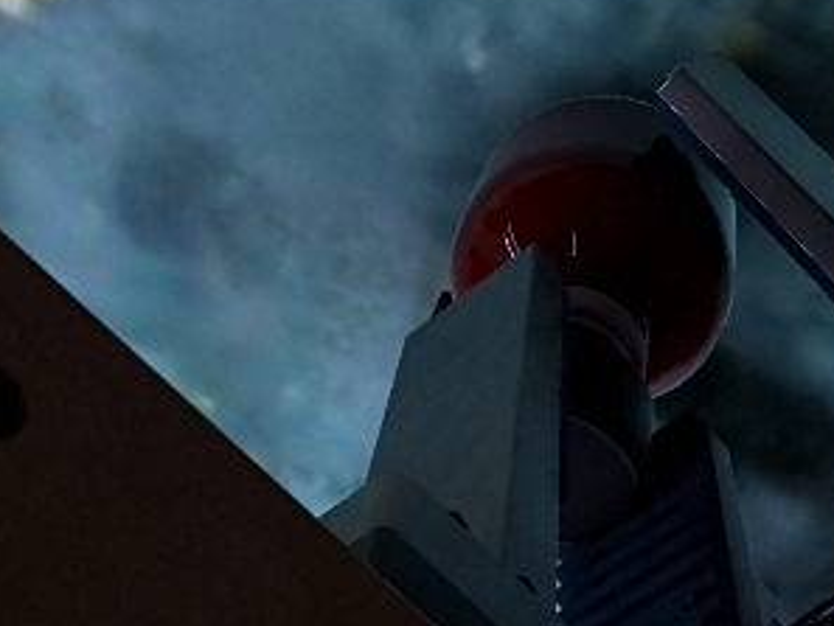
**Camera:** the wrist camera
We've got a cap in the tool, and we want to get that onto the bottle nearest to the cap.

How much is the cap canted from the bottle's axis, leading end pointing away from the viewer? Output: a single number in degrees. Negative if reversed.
-6
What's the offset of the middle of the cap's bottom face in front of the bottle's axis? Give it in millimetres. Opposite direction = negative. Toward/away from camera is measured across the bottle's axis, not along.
-2.0
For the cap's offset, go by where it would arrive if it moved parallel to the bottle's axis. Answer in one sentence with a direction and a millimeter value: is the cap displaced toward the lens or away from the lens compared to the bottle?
It is displaced 2.0 mm away from the lens.
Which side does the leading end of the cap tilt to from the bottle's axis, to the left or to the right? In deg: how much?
left, 2°
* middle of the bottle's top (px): (567, 373)
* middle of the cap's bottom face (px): (559, 402)
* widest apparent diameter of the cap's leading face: 188 px
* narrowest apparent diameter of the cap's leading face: 141 px
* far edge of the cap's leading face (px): (543, 469)
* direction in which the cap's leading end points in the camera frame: [0.16, -0.46, 0.87]
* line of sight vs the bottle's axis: 36°
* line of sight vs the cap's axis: 43°
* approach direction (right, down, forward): [0.18, -0.37, 0.91]
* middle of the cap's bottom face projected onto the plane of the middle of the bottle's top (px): (563, 384)
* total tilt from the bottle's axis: 6°
